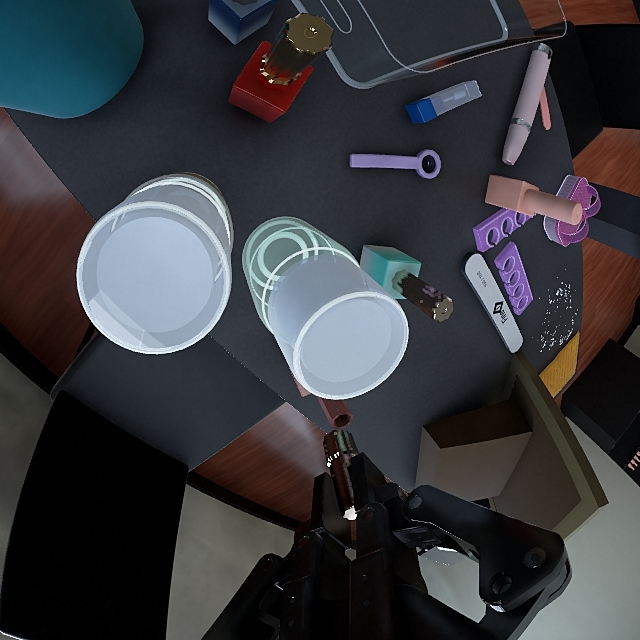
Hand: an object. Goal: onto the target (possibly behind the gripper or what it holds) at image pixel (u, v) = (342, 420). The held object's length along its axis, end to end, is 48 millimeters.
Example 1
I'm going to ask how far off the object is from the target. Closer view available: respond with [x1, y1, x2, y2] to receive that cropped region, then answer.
[270, 390, 400, 520]
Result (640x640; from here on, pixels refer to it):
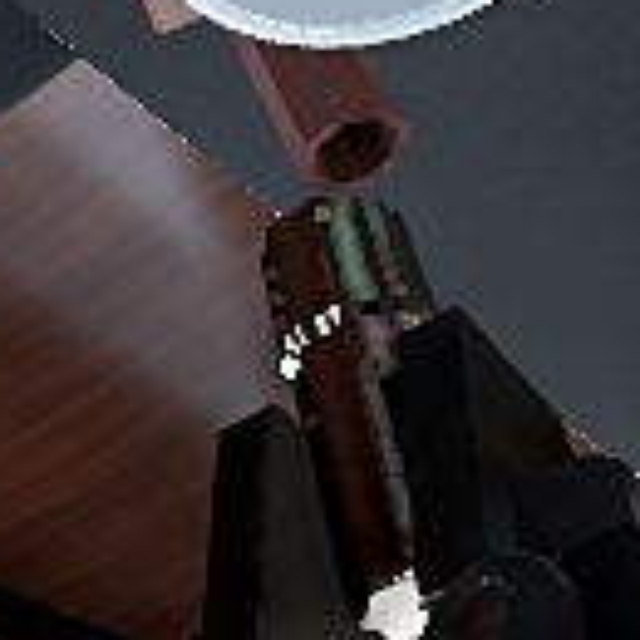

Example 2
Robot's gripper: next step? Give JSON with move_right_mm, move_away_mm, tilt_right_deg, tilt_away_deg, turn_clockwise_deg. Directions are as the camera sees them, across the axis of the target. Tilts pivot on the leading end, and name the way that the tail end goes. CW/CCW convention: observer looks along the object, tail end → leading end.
{"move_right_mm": 7.1, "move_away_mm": -6.1, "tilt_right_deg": 8, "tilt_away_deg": 4, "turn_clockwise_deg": 0}
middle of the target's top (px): (356, 151)
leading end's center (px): (332, 242)
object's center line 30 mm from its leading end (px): (394, 455)
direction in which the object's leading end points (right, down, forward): [-0.17, -0.45, 0.88]
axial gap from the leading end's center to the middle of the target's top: 5 mm
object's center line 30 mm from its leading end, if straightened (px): (437, 448)
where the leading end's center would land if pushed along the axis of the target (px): (315, 208)
